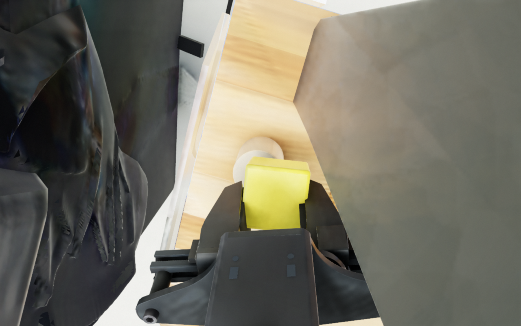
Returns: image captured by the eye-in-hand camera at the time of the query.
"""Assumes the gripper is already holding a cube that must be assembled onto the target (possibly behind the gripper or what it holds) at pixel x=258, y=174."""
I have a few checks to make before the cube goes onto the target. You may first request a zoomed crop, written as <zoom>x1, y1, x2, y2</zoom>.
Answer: <zoom>200, 110, 350, 260</zoom>
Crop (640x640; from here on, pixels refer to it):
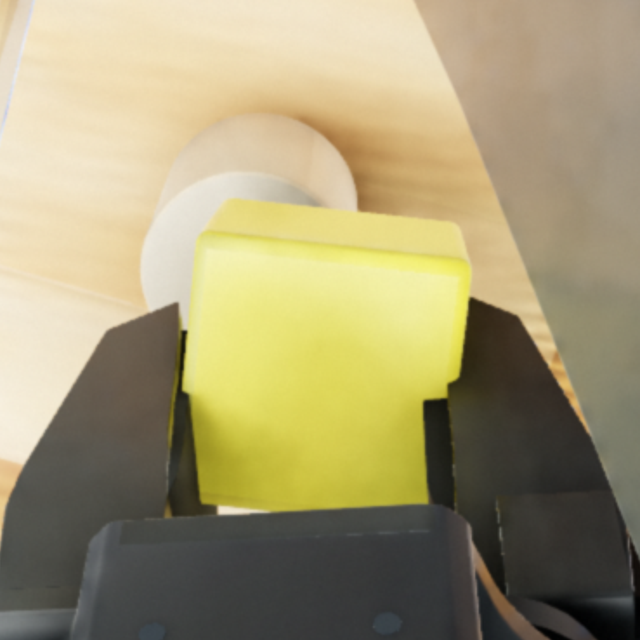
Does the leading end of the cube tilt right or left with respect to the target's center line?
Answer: right
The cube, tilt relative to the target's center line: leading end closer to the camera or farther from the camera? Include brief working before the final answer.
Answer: Leading end at (328, 328)
20 mm back along its center line: (322, 367)
If it were straight, that would be at (325, 397)
The difference has a component of 28.7 px closer to the camera
At about 8.26 px/mm, that's 28.7 / 8.26 = 3.5 mm
Its tail end leans asin(3.5 / 20) = 10° that way, so its leading end points farther from the camera
=> farther
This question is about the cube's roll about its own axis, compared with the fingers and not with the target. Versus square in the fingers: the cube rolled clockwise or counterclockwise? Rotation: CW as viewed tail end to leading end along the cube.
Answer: clockwise
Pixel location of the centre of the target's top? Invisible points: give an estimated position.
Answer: (247, 276)
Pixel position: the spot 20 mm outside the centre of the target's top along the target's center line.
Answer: (236, 335)
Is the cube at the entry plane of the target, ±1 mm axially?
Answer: no
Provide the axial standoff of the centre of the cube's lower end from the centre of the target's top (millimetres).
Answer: 15.6 mm
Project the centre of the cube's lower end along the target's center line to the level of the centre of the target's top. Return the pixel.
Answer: (330, 282)
